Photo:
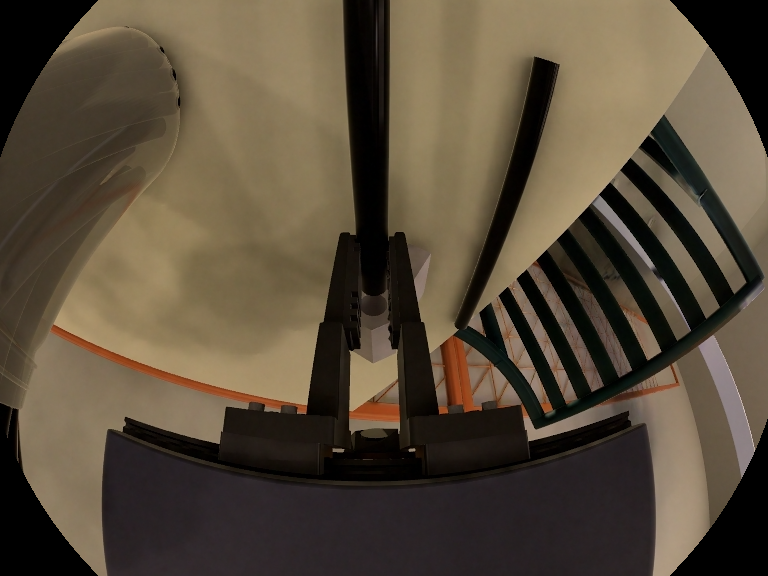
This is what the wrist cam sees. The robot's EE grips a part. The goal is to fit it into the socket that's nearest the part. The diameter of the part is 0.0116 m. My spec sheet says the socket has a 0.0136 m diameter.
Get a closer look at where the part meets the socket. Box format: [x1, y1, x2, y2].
[270, 200, 460, 390]
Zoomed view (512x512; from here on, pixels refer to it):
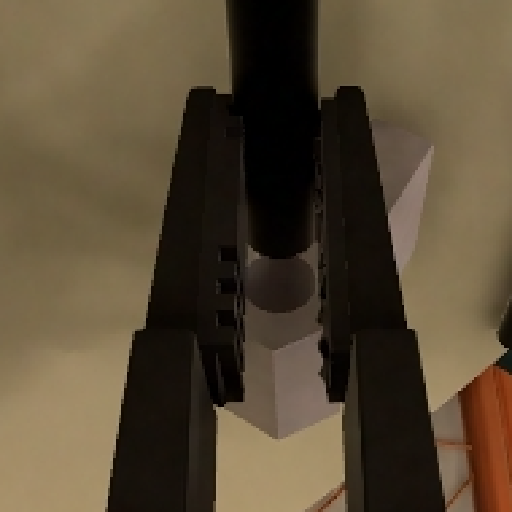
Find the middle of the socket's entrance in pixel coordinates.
(279, 281)
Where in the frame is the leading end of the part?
(280, 230)
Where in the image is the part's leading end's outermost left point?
(243, 232)
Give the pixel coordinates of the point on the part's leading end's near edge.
(281, 259)
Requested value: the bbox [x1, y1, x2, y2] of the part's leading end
[244, 204, 316, 259]
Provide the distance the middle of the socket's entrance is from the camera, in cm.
13.6 cm
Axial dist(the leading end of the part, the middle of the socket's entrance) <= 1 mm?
no
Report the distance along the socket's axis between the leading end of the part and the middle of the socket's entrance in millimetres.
19.5 mm
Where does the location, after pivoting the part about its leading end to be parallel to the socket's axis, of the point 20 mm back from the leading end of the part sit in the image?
(278, 137)
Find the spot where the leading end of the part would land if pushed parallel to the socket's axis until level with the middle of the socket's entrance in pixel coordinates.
(282, 300)
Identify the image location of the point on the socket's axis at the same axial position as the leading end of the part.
(276, 210)
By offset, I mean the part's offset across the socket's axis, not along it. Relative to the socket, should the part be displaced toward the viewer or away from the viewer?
Away from the viewer
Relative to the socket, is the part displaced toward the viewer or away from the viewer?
Toward the viewer
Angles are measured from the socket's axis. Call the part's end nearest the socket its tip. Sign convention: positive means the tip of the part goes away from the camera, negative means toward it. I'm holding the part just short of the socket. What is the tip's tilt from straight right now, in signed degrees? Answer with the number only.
-2.0
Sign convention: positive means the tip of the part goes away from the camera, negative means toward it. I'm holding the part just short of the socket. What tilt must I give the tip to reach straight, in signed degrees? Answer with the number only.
2.0
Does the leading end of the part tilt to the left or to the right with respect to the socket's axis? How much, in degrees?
0.5 degrees right
